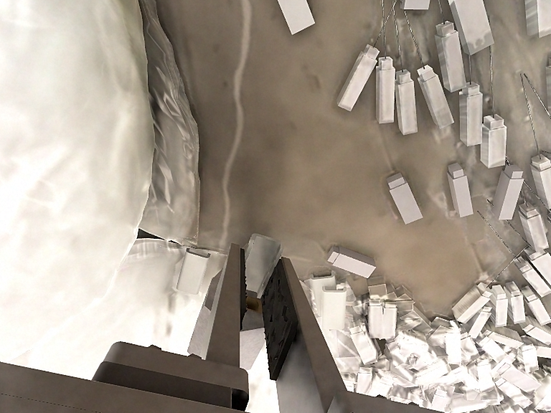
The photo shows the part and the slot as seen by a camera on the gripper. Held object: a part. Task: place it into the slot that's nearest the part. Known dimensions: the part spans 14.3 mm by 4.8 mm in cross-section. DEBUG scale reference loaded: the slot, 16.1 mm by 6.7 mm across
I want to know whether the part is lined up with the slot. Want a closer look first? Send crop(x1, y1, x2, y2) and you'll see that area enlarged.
crop(200, 210, 320, 330)
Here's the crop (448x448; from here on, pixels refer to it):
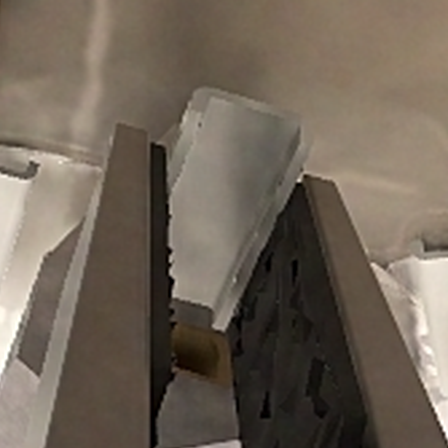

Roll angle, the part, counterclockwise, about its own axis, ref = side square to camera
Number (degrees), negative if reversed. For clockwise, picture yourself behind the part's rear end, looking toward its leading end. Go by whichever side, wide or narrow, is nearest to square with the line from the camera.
12

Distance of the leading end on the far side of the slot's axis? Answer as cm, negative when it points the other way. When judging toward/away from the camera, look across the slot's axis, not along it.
0.40

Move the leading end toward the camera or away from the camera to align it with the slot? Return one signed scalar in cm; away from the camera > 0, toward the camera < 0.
-0.40

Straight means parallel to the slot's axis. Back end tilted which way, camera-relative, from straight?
Toward the camera.

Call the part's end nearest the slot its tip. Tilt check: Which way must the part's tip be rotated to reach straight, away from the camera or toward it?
The tip must be rotated 2° toward the camera.

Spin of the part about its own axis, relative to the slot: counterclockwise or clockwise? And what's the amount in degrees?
Counterclockwise, 3°
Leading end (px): (170, 301)
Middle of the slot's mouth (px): (156, 339)
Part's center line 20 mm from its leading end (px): (221, 187)
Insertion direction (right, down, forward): [-0.34, 0.79, 0.51]
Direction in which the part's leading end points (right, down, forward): [-0.33, 0.78, 0.53]
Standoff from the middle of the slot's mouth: 0.28 cm
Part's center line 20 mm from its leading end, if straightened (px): (222, 183)
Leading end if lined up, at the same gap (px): (163, 323)
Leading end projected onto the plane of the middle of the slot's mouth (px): (164, 317)
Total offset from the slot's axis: 0.40 cm
